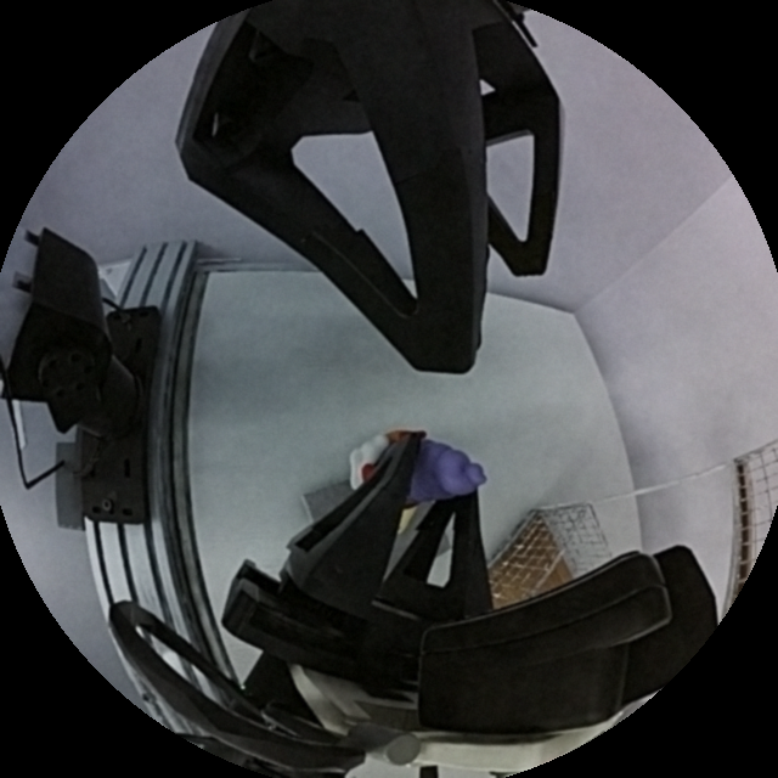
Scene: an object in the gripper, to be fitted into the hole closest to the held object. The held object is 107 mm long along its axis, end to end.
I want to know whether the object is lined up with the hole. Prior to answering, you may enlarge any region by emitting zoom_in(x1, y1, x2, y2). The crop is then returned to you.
zoom_in(280, 380, 480, 580)
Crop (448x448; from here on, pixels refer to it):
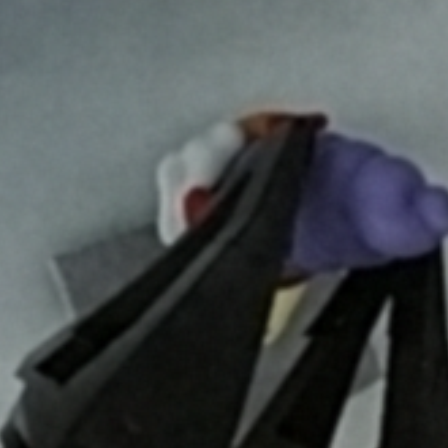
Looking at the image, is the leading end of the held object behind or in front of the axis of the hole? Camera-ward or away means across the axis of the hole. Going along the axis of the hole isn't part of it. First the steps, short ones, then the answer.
Leading end at (215, 198), hole at (243, 281)
Gap along the axis ≈ 27.1 mm
Pushed straight in, it lands at (193, 208)
Its miss has a component of 35.1 px toward the viewer
Scale that way ≈ 2.6 px/mm
Offset = 35.1 / 2.6 = 13.5 mm
Final answer: In front
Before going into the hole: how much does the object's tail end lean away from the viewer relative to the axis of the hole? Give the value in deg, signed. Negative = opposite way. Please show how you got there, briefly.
If it were straight, the object would be seen about 19° from end-on
It's seen about 18° from end-on
Its tail end leans 19 - 18 = 1° toward the viewer, so its leading end points away from the viewer
Final answer: -1
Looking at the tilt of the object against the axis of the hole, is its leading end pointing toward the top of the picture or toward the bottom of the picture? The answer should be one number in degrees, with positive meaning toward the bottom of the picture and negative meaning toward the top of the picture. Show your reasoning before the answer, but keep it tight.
Leading end at (215, 198)
50 mm back along its center line: (276, 199)
If it were straight, that would be at (274, 173)
The difference has a component of 26.1 px toward the bottom of the picture
At about 3.95 px/mm, that's 26.1 / 3.95 = 6.6 mm
Its tail end leans asin(6.6 / 50) = 8° that way, so its leading end points toward the top of the picture
Final answer: -8
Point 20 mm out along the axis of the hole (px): (263, 280)
